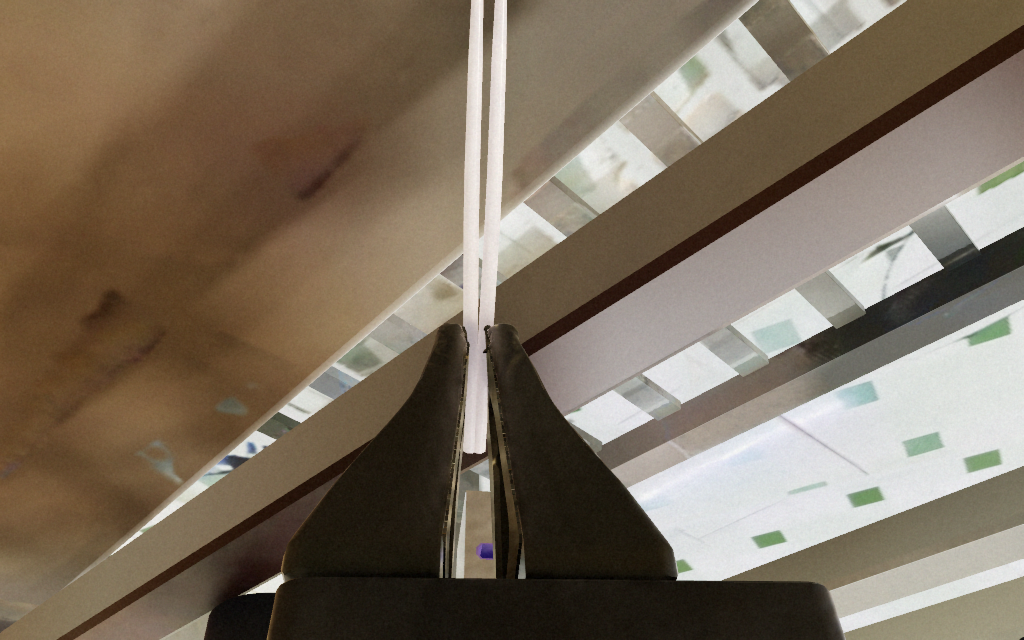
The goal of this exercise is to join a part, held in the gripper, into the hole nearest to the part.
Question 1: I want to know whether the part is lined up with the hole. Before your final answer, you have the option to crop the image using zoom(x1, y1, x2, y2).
zoom(280, 270, 650, 640)
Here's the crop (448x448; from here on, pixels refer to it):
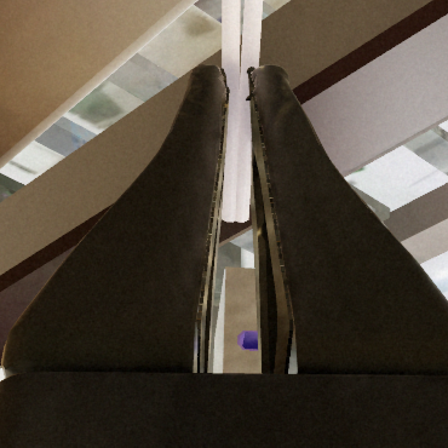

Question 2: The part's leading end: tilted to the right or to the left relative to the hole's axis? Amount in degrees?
right, 7°

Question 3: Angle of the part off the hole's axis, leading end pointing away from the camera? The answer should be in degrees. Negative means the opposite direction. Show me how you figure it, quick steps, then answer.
Leading end at (235, 218)
30 mm back along its center line: (240, 62)
If it were straight, that would be at (250, 113)
The difference has a component of 61.8 px further from the camera
At about 4.62 px/mm, that's 61.8 / 4.62 = 13.4 mm
Its tail end leans asin(13.4 / 30) = 27° that way, so its leading end points nearer to the camera
=> -27

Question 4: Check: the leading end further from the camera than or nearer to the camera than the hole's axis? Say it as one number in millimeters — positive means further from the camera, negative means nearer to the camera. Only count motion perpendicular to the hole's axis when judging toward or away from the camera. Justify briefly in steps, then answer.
Leading end at (235, 218), hole at (256, 340)
Gap along the axis ≈ 47.6 mm
Pushed straight in, it lands at (217, 340)
Its miss has a component of 6.7 px nearer to the camera
Scale that way ≈ 4.3 px/mm
Offset = 6.7 / 4.3 = 1.6 mm
=> -1.6
